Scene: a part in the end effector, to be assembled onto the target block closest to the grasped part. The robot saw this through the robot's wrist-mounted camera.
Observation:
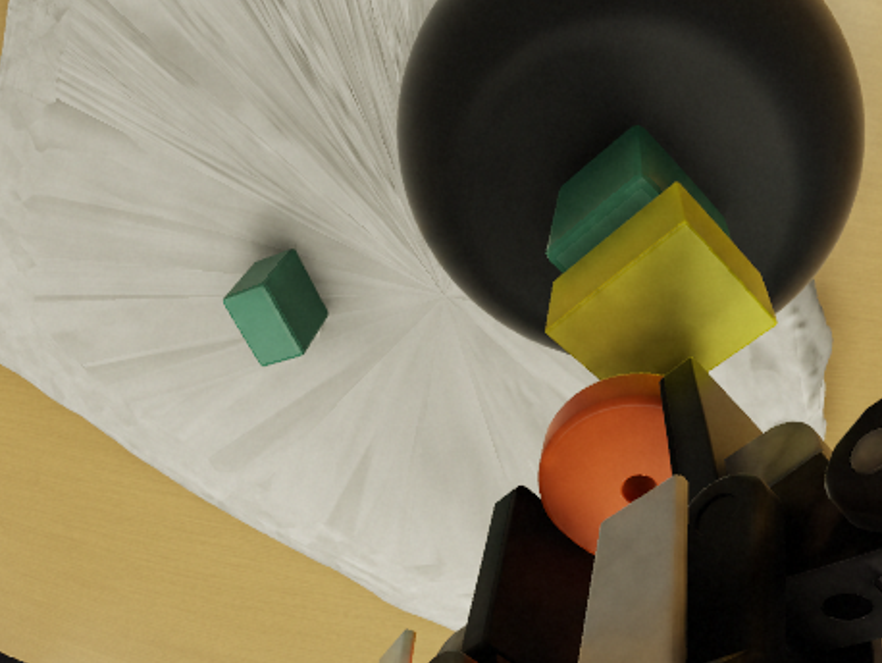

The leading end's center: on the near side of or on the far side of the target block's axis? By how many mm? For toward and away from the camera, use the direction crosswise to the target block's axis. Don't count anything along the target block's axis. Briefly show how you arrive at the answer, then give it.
Leading end at [639, 456], target block at [662, 328]
Gap along the axis ≈ 17.4 mm
Pushed straight on, it lands at [637, 398]
Its miss has a component of 68.3 px to the far side
Scale that way ≈ 4.06 px/mm
Offset = 68.3 / 4.06 = 16.8 mm
Answer: 16.8 mm to the far side

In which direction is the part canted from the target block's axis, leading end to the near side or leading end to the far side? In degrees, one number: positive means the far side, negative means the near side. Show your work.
Leading end at [639, 456]
10 mm back along its center line: [639, 487]
If it were straight, that would be at [639, 494]
The difference has a component of 7.1 px to the near side
At about 3.9 px/mm, that's 7.1 / 3.9 = 1.8 mm
Its rear end leans asin(1.8 / 10) = 10° that way, so its leading end points to the far side
Answer: 10
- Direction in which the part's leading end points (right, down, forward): [0.03, -0.44, 0.90]
